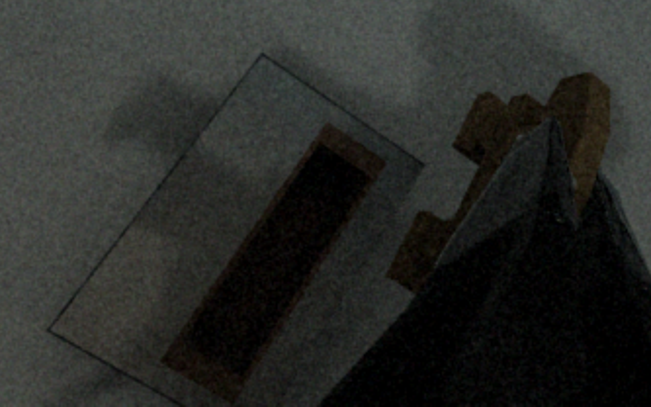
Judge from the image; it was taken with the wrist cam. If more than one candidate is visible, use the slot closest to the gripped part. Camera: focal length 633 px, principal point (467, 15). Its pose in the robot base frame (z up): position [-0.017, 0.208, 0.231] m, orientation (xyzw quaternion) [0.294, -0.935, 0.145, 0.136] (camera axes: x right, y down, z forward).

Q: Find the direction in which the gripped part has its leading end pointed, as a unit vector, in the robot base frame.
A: [0.11, 0.15, -0.98]
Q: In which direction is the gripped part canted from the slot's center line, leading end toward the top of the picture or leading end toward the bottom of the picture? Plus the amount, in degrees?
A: 3.4° down
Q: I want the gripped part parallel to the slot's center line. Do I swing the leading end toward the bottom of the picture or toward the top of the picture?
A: up
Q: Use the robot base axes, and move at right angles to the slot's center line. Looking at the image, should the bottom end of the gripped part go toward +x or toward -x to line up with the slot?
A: +x
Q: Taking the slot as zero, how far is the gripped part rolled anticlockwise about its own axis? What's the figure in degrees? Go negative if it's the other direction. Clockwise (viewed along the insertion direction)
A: 1.3
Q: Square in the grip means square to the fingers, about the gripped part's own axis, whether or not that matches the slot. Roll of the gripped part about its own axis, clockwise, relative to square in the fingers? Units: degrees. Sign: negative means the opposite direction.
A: 1.2
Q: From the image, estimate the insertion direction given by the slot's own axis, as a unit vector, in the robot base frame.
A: [0.00, 0.00, -1.00]
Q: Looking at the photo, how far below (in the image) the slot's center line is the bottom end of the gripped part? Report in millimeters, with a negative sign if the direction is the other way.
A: -14.6
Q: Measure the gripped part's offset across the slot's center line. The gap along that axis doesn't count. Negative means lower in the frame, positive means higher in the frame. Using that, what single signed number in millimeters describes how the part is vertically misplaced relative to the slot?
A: +14.6 mm
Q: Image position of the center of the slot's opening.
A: (282, 253)
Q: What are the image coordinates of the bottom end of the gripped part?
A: (453, 190)
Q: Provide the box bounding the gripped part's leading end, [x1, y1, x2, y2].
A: [384, 93, 511, 300]
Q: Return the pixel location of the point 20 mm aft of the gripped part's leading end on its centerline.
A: (501, 189)
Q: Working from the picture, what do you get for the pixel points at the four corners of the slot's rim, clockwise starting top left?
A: (319, 142), (370, 176), (241, 377), (181, 342)
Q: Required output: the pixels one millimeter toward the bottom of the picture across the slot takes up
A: 4.6
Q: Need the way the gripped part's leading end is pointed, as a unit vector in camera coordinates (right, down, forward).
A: [-0.50, 0.23, 0.83]
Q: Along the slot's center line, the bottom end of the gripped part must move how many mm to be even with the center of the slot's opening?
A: Can't tell exactly from nearly end-on: about 11 to 28 mm. A look from the side would settle it.
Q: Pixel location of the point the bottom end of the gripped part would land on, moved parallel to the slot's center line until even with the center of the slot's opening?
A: (430, 185)
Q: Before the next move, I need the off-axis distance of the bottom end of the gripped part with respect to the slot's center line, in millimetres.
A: 38.3
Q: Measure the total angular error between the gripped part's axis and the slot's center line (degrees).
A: 10.7
